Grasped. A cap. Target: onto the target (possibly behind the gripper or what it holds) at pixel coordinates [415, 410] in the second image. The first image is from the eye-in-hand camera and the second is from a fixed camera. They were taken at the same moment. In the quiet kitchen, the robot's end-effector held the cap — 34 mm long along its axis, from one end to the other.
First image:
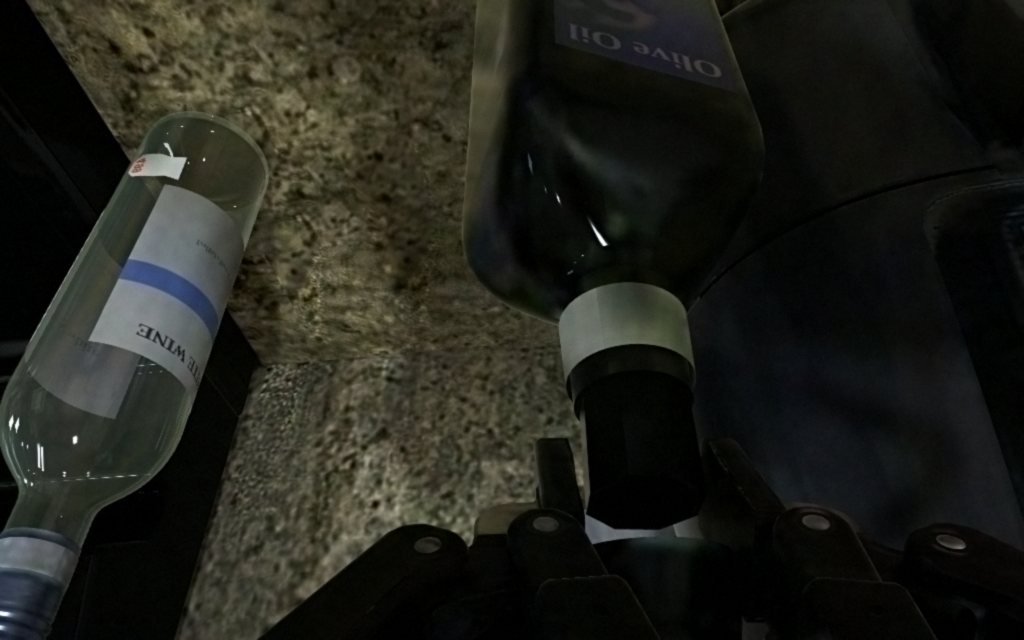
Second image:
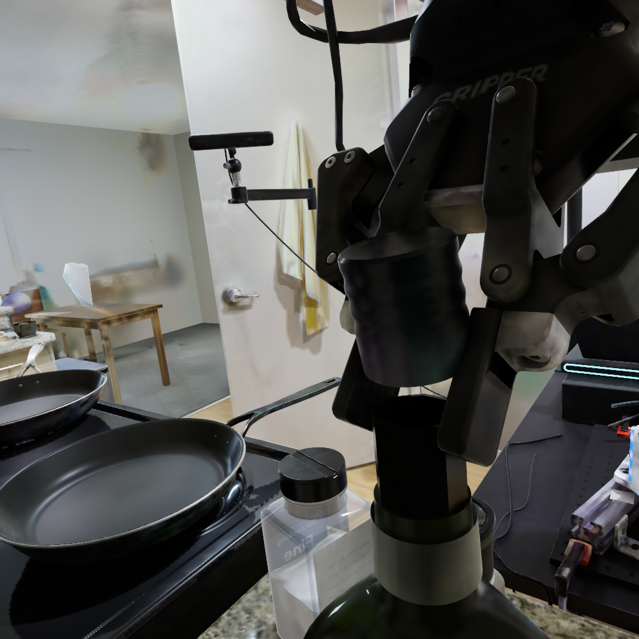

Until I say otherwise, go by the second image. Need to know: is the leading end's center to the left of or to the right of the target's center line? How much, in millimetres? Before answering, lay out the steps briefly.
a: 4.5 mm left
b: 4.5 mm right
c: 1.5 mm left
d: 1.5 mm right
Leading end at (417, 359), target at (415, 410)
Gap along the axis ≈ 13.4 mm
Pushed straight on, it lands at (420, 404)
Its miss has a component of 5.4 px to the right
Scale that way ≈ 3.61 px/mm
Offset = 5.4 / 3.61 = 1.5 mm
=> d
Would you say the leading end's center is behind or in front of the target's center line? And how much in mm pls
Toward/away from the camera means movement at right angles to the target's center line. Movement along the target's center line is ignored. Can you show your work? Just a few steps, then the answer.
The second image: leading end at (417, 359), target at (415, 410)
The first image: leading end at (650, 556), target at (645, 503)
Let g be the gap along the axis, d the offset away from the second image's camera, and s the offset to the right in the second image
s ≈ 1.5 mm
In the second image it looks 14.1 mm out along the axis: 0.92 g + 0.39 d = 14.1
In the first image it looks 9.8 mm out along the axis: 0.89 g - 0.41 d - 0.18 s = 9.8
Solving: g = 13.4 mm, d = 4.5 mm
=> Behind, 4.5 mm
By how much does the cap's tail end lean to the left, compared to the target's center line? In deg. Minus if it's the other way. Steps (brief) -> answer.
Leading end at (417, 359)
30 mm back along its center line: (398, 256)
If it were straight, that would be at (410, 252)
The difference has a component of 12.3 px to the left
At about 3.84 px/mm, that's 12.3 / 3.84 = 3.2 mm
Its tail end leans asin(3.2 / 30) = 6° that way, so its leading end points to the right
=> 6
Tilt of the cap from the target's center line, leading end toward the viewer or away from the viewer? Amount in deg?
Away, 9 deg
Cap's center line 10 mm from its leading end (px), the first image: (654, 610)
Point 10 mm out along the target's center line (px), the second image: (413, 376)
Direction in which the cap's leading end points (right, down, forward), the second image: [0.24, 0.92, 0.32]
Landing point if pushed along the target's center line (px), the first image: (642, 493)
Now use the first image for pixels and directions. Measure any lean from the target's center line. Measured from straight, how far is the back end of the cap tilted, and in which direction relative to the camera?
11°, away from the camera
